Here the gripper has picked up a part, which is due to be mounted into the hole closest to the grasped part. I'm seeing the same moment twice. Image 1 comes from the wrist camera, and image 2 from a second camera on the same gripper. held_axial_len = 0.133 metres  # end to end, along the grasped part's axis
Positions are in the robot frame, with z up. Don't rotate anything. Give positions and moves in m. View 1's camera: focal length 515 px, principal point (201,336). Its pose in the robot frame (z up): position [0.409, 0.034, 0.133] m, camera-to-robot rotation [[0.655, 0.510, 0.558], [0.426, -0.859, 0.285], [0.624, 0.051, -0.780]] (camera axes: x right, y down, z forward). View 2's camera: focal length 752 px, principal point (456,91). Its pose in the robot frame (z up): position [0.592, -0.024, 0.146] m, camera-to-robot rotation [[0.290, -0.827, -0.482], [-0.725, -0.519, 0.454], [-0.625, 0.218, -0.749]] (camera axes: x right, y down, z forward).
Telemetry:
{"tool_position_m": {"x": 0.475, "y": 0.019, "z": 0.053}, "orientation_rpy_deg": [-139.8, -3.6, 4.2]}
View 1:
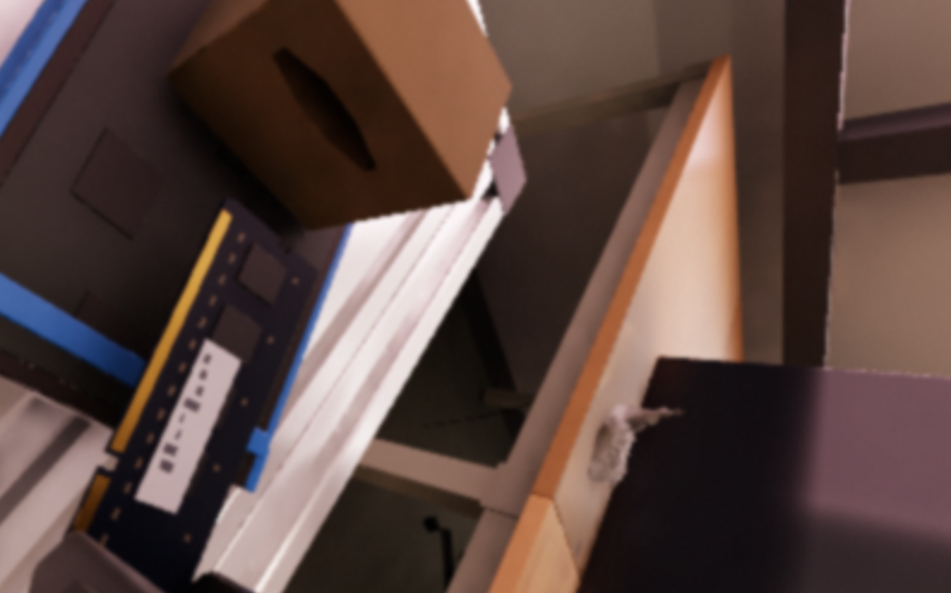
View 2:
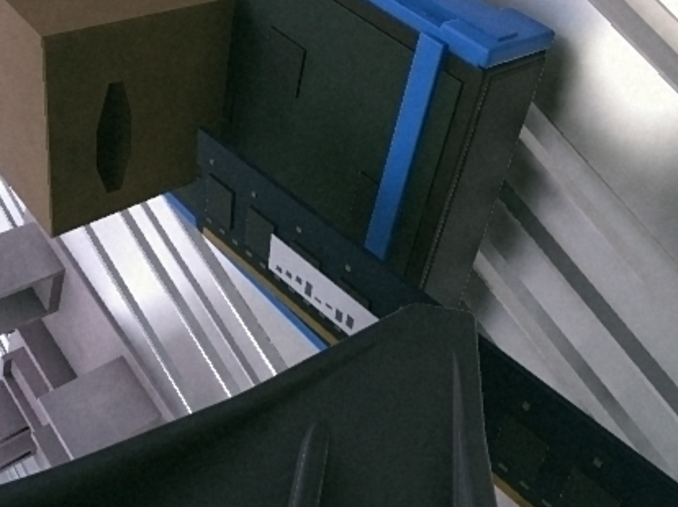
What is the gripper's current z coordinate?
0.053 m

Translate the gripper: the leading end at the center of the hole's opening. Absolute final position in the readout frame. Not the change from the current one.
{"x": 0.470, "y": 0.047, "z": 0.059}

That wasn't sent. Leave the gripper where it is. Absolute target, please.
{"x": 0.475, "y": 0.019, "z": 0.053}
